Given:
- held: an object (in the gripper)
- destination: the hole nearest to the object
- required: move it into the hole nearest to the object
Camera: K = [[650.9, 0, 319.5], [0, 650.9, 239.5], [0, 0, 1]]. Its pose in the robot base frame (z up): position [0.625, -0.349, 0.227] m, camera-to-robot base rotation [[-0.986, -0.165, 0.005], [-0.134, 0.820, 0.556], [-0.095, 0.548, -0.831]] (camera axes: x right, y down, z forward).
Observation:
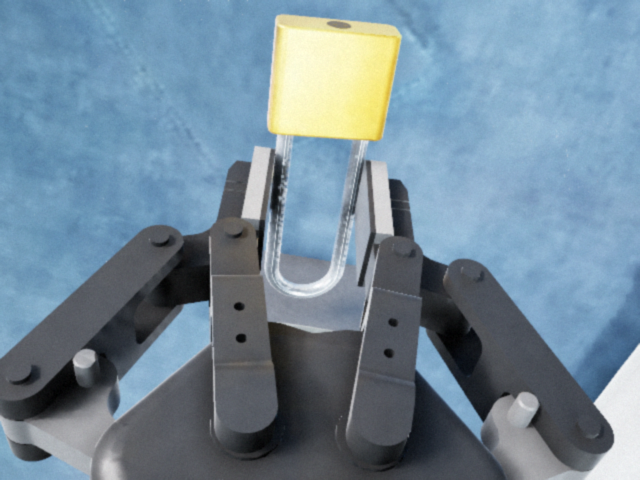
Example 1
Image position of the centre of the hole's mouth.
[316, 335]
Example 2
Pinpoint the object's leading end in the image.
[300, 296]
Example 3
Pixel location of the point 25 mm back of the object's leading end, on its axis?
[308, 240]
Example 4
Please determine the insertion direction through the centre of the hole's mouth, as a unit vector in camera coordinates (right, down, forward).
[-0.13, 0.82, 0.56]
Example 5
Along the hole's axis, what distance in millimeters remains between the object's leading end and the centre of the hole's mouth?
10.3 mm
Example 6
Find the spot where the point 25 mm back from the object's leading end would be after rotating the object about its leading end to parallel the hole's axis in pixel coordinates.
[308, 241]
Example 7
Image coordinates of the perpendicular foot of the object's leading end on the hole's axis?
[320, 314]
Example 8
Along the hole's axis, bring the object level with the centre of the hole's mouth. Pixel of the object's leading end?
[297, 317]
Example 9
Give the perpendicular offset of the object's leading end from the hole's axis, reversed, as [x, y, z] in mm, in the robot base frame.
[-8.1, 0.0, 8.2]
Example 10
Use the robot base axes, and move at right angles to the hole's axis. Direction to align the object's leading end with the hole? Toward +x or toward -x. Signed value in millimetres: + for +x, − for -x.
-8.1
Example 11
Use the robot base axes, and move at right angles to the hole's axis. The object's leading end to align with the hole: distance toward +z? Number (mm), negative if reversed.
8.2
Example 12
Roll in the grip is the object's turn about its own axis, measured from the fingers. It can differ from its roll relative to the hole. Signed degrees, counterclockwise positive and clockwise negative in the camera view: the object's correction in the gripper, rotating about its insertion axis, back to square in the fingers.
-6°
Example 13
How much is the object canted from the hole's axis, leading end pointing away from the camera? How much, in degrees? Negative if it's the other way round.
0
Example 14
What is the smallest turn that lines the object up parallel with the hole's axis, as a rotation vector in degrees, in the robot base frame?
[0, 0, -1]
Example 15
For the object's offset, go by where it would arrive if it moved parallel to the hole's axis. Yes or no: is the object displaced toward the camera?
No
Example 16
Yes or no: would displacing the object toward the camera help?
Yes
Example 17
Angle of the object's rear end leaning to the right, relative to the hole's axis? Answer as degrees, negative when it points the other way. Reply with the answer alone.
-1
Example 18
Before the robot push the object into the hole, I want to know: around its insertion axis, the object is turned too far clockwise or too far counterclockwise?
Too far counterclockwise
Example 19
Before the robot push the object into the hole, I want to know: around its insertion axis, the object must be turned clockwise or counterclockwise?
Clockwise
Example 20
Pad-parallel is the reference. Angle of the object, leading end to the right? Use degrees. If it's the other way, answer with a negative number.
1
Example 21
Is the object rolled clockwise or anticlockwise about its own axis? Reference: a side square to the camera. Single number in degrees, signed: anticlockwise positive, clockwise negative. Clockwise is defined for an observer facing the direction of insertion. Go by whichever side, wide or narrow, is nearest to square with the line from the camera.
9
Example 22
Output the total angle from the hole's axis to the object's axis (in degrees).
1
